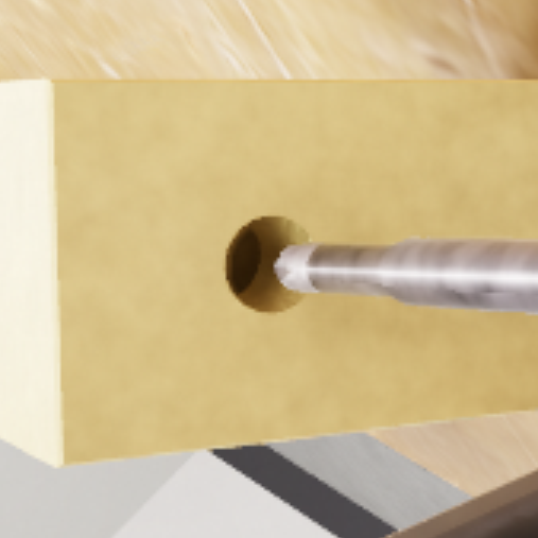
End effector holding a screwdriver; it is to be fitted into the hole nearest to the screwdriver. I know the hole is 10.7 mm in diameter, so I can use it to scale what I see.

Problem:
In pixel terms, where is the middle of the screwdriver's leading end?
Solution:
(279, 266)
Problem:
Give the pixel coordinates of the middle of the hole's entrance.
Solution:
(271, 264)
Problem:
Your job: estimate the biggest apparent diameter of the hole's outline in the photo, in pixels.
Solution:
98 px
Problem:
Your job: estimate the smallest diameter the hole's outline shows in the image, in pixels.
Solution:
91 px
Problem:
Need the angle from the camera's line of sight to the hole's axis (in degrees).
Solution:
23°
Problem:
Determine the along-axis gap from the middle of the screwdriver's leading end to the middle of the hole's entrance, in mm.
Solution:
9 mm
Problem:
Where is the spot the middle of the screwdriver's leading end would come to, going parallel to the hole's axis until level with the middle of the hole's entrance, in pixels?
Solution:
(248, 261)
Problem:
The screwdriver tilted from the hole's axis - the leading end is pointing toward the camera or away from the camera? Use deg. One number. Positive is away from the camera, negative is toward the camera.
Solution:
-3
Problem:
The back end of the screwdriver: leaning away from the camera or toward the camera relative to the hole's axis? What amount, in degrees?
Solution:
Away, 3°
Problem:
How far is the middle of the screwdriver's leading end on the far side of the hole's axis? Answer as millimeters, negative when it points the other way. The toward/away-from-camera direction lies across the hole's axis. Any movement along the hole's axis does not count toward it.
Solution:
-3
